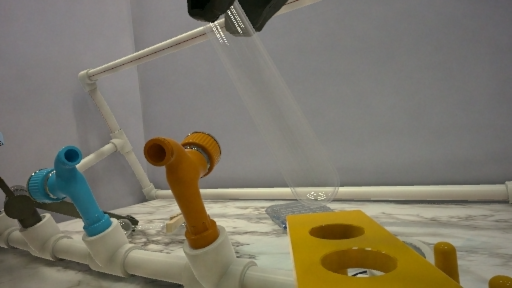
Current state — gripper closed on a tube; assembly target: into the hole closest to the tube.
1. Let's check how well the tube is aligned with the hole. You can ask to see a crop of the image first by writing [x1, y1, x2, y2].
[180, 0, 460, 280]
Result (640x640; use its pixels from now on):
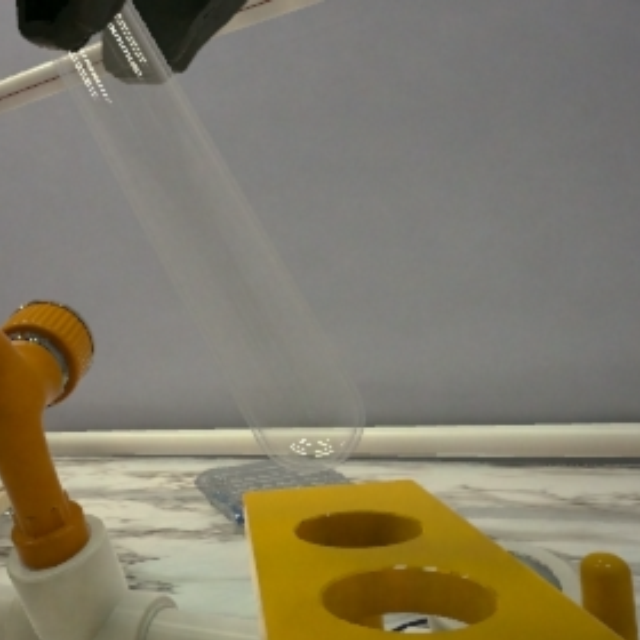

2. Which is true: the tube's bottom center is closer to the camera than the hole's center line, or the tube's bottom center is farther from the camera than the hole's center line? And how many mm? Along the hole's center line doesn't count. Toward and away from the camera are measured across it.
6 mm closer

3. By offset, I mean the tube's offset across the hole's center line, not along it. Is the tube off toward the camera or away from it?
toward

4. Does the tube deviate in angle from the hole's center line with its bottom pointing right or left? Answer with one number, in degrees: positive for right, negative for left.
+24

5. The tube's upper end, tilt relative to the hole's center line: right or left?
Left

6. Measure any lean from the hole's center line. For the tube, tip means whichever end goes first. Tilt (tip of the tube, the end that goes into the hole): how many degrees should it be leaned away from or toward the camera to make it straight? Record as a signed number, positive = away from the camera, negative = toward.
8°

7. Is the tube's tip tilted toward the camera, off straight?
Yes.

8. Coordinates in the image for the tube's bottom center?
[335, 466]

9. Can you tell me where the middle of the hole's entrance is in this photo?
[357, 528]

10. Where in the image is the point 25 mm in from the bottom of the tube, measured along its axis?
[264, 340]

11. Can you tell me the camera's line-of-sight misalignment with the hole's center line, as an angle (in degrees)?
74

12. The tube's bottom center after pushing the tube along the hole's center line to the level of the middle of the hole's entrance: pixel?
[342, 538]
